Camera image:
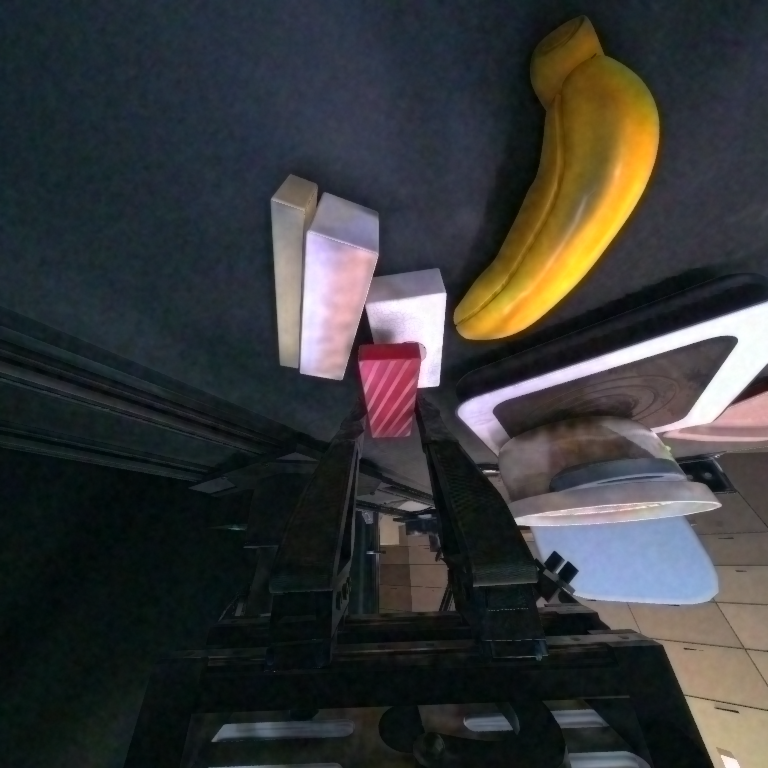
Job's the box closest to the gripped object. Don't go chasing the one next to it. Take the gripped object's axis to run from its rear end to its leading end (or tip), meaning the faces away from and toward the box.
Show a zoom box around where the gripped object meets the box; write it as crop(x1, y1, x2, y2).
crop(340, 330, 460, 450)
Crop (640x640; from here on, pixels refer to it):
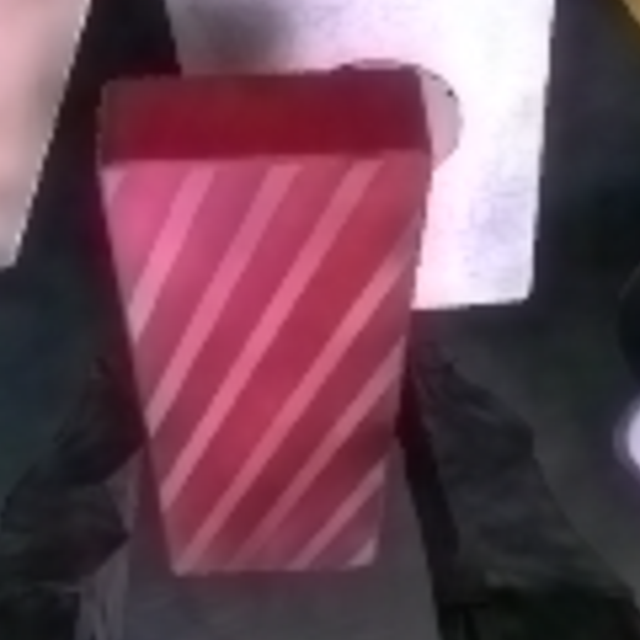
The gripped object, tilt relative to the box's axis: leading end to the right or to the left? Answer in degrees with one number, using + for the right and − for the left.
-0.6
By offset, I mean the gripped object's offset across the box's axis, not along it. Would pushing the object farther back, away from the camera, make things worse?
Yes
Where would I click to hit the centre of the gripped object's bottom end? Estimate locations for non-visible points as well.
[266, 337]
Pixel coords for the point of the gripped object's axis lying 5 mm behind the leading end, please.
[268, 380]
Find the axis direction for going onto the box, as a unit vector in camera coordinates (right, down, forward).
[-0.02, -0.81, 0.59]
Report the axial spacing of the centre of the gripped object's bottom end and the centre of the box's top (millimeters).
17.6 mm
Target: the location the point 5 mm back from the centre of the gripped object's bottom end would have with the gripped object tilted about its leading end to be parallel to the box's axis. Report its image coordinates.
[267, 379]
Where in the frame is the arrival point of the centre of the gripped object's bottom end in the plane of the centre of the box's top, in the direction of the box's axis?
[261, 204]
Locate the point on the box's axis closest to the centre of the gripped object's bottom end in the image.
[383, 271]
